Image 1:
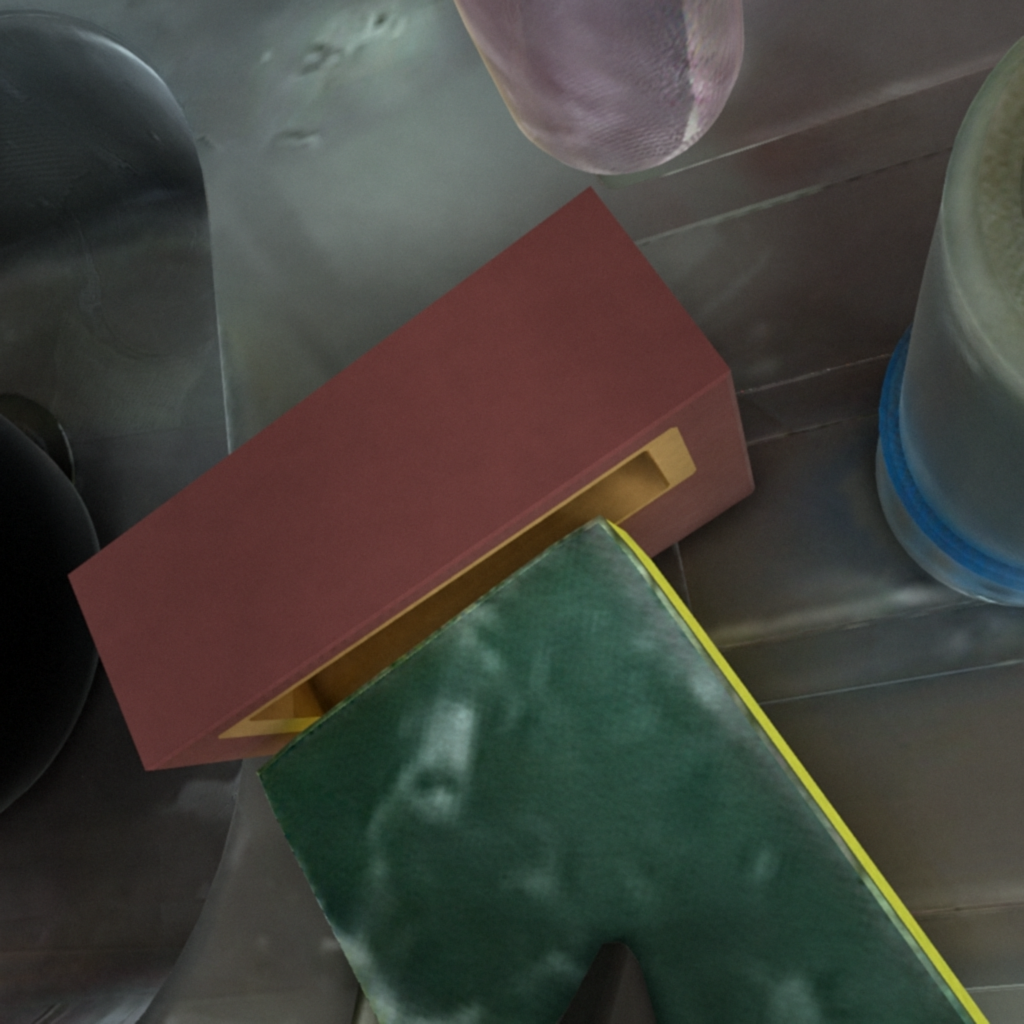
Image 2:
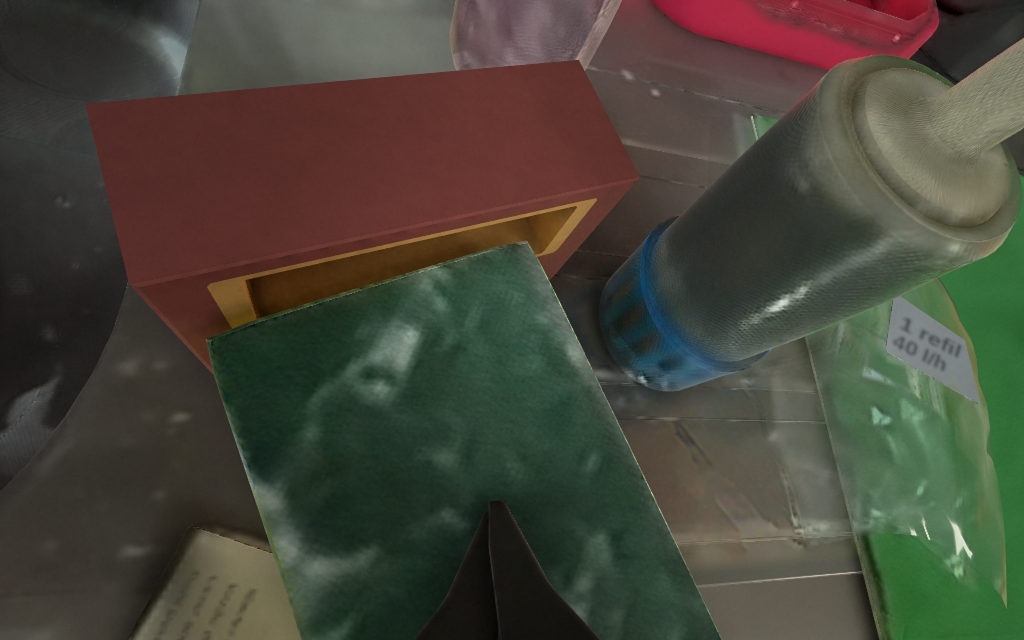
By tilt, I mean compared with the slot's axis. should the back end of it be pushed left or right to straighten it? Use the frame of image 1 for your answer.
left
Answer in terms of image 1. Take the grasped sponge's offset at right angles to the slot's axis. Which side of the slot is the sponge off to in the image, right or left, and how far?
Left, 7.2 mm
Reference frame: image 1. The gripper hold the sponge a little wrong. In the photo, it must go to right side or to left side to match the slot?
Right side
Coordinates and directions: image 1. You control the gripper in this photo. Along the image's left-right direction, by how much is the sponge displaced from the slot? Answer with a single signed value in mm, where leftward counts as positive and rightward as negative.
+7.2 mm
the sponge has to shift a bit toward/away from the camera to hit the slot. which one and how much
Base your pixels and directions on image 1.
toward, 11.5 mm
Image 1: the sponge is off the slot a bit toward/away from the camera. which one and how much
away, 11.5 mm
